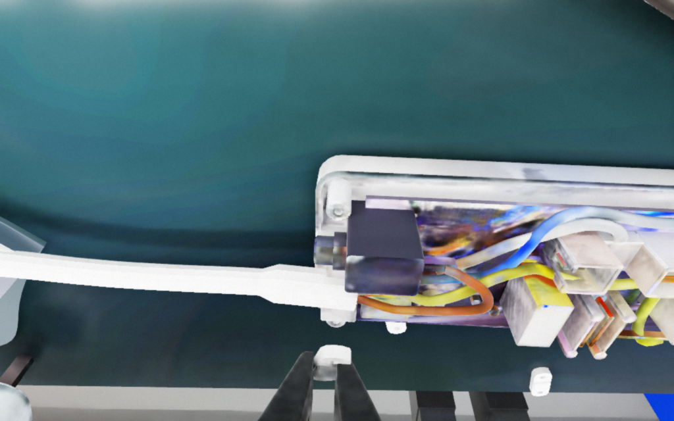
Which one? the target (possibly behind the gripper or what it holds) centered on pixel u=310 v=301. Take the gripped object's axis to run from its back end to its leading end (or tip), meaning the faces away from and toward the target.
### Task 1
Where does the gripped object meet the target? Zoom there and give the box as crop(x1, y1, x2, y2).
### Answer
crop(220, 161, 480, 421)
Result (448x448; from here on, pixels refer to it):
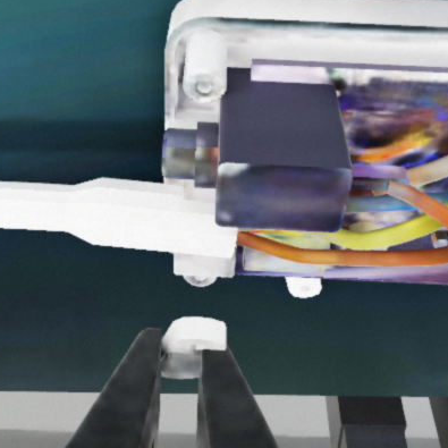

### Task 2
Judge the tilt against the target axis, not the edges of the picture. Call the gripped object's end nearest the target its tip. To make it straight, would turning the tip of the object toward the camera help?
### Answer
No

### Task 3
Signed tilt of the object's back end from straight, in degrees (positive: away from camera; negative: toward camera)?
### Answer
+14°

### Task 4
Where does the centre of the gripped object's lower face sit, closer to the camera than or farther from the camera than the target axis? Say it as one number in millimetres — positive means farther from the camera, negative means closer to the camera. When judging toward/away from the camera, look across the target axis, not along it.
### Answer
1
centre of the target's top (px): [156, 242]
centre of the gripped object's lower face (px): [188, 340]
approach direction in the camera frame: [0.04, -0.60, 0.80]
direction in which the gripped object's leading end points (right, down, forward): [0.03, -0.78, 0.62]
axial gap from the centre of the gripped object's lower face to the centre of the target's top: 18 mm
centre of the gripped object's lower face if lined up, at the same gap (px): [145, 334]
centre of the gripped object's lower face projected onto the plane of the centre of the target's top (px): [193, 247]
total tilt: 14°
